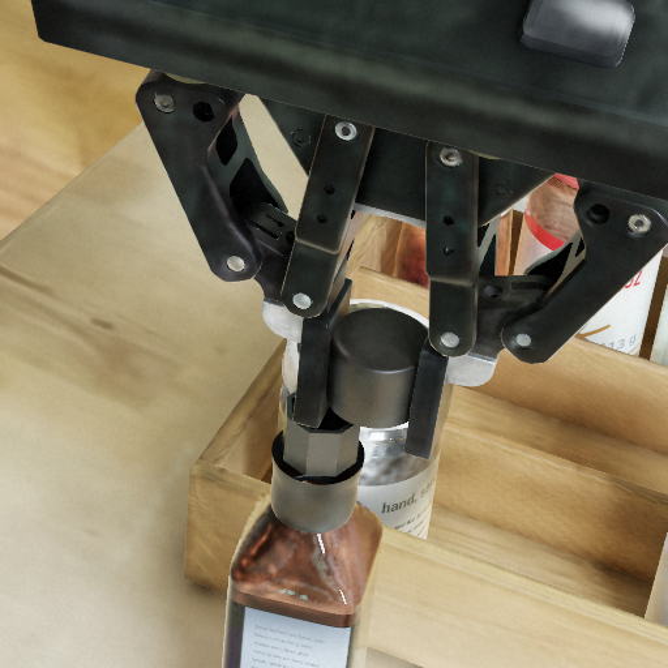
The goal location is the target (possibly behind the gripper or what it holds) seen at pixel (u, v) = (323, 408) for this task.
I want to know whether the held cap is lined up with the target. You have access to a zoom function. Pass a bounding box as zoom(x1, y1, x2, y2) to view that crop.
zoom(260, 230, 570, 540)
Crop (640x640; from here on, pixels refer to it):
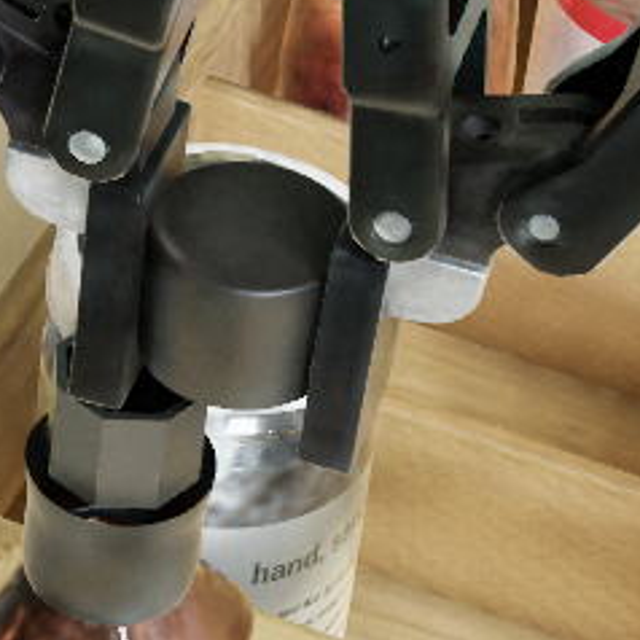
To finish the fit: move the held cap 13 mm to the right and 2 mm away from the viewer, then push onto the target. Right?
Not yet. That move goes the wrong way. Shift the held cap 13 mm to the left and 2 mm away from the viewer. Then guide it straight on.
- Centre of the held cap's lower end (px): [235, 343]
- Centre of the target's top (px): [132, 368]
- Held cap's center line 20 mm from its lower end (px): [250, 225]
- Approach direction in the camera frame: [-0.09, 0.77, 0.64]
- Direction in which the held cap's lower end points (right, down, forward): [-0.08, 0.77, 0.63]
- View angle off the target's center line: 48 degrees
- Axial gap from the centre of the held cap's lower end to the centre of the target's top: 8 mm
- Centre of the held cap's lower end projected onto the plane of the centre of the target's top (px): [229, 391]
